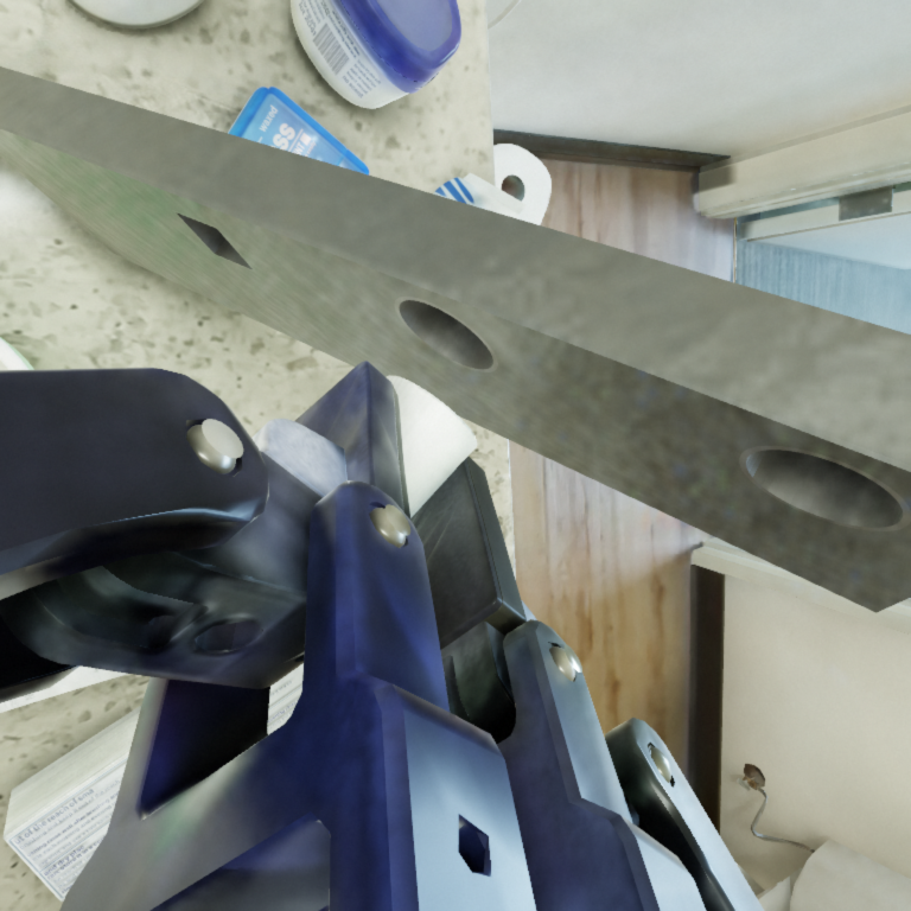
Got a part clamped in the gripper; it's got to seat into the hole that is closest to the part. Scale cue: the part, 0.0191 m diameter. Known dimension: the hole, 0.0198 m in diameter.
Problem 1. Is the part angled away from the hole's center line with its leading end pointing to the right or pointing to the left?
right
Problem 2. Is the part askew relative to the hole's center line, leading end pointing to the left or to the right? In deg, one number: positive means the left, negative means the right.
-5
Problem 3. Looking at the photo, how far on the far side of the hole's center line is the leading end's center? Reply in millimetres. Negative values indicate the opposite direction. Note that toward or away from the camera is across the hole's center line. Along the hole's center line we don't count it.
-6
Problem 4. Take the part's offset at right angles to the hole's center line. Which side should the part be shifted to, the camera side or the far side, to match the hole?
The far side, 6 mm.
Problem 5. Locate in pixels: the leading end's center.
x=432, y=410
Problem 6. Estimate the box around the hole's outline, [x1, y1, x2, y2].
[399, 300, 493, 369]
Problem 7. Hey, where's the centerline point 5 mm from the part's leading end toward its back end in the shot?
x=415, y=433
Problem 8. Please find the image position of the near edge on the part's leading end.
x=441, y=399
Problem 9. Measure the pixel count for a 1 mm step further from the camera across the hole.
1.9
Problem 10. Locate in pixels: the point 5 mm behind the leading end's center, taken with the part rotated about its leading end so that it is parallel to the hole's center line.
x=417, y=435
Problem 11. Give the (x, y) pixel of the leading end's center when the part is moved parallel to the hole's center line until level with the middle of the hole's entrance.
x=476, y=342
